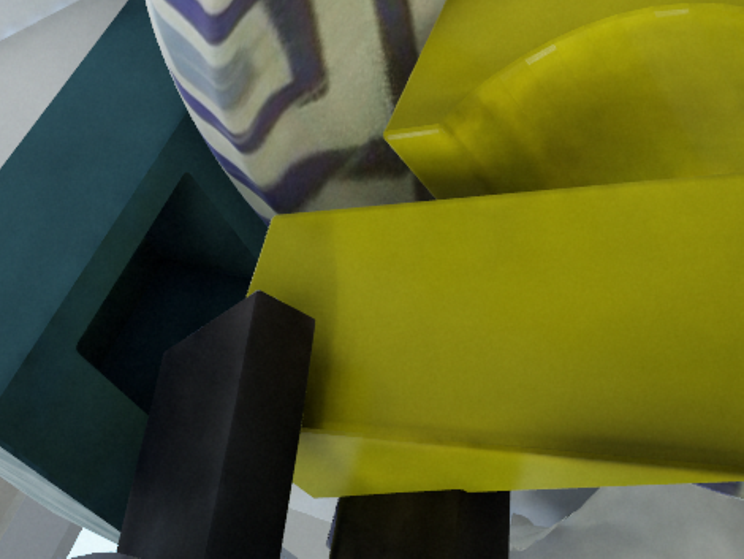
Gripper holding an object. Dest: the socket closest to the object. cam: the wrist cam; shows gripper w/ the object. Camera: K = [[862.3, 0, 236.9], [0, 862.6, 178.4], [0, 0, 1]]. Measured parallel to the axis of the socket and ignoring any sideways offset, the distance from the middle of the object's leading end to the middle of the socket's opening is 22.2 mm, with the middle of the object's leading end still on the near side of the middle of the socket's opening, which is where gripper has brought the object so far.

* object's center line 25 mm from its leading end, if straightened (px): [469, 399]

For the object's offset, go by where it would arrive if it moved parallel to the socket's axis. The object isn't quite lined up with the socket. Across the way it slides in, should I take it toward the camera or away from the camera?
away

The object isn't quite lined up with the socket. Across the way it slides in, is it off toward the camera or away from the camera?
toward
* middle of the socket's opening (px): [184, 308]
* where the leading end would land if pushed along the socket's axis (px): [170, 327]
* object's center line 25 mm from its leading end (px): [473, 362]
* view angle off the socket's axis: 48°

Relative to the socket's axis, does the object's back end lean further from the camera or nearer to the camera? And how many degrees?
0°

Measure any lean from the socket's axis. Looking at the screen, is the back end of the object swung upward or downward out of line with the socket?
upward

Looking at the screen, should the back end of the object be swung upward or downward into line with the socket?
downward

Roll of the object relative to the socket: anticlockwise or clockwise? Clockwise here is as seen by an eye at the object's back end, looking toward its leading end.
anticlockwise

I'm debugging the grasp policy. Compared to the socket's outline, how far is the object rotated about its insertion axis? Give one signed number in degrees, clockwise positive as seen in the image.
-4°

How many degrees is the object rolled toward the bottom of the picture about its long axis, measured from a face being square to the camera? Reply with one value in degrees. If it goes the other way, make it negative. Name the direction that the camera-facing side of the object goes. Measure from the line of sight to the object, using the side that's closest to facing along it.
-26
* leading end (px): [290, 356]
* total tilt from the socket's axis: 10°
